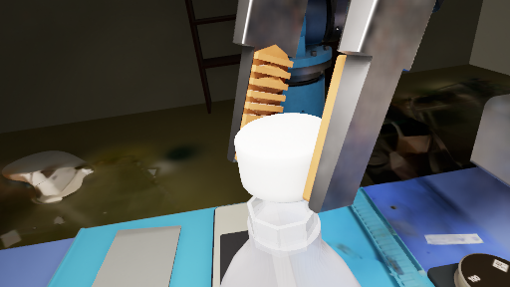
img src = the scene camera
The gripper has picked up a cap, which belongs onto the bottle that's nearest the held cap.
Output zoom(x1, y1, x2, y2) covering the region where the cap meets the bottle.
zoom(210, 90, 390, 270)
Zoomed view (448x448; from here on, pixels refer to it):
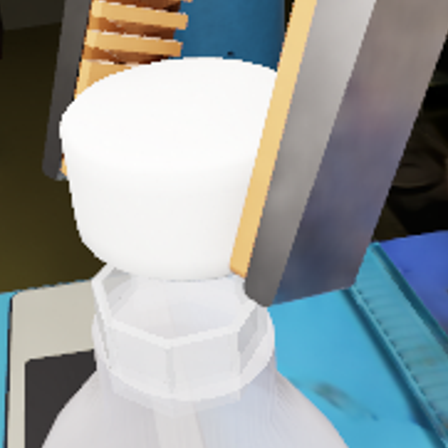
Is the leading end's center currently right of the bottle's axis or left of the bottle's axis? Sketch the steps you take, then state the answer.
Leading end at [191, 212], bottle at [177, 283]
Gap along the axis ≈ 12.4 mm
Pushed straight on, it lands at [196, 286]
Its miss has a component of 19.2 px right
Scale that way ≈ 7.17 px/mm
Offset = 19.2 / 7.17 = 2.7 mm
Answer: right
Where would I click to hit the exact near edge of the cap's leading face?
[199, 287]
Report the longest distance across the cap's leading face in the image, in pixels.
232 px
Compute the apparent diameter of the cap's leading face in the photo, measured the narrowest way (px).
131 px
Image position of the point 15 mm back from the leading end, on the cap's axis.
[181, 110]
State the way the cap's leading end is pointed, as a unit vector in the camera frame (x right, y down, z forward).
[0.13, 0.88, 0.46]
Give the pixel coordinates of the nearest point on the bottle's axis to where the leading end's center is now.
[170, 210]
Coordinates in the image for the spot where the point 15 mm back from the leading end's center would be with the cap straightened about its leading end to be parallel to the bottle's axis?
[183, 110]
